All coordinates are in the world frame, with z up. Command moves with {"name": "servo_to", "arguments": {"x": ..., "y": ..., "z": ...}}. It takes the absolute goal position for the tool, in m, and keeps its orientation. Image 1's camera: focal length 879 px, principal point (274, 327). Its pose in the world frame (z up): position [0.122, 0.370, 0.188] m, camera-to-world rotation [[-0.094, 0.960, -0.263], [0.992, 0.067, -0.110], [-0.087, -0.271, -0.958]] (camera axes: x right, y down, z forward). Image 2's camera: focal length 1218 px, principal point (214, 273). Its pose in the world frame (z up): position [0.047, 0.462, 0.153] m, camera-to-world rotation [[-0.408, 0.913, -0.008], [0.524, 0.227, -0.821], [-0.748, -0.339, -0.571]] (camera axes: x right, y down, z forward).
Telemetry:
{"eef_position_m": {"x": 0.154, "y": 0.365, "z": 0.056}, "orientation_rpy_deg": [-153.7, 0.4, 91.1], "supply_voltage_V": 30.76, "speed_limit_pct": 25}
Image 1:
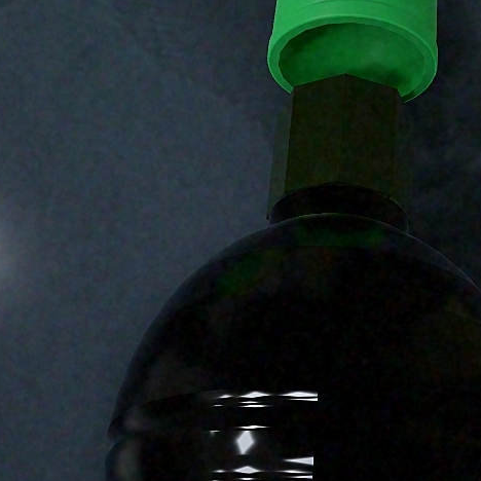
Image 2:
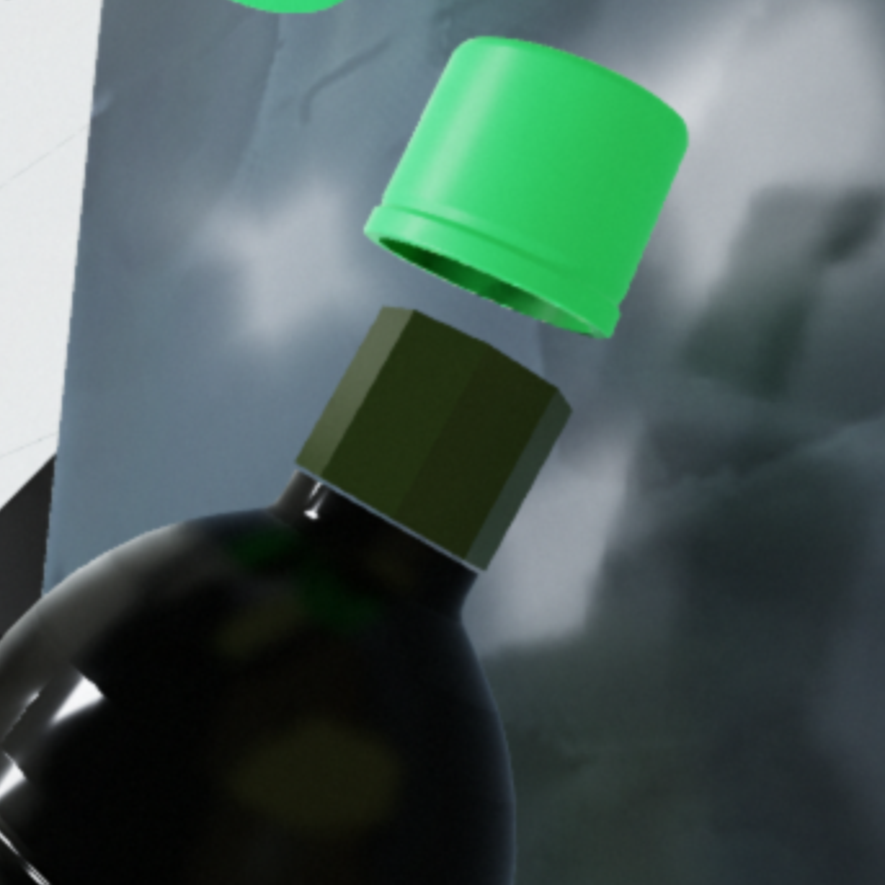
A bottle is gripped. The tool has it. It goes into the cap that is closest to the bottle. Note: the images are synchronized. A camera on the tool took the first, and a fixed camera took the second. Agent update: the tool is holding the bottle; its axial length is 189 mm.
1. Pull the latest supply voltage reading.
30.76 V
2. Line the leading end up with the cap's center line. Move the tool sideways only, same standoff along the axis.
{"name": "servo_to", "arguments": {"x": 0.154, "y": 0.366, "z": 0.061}}
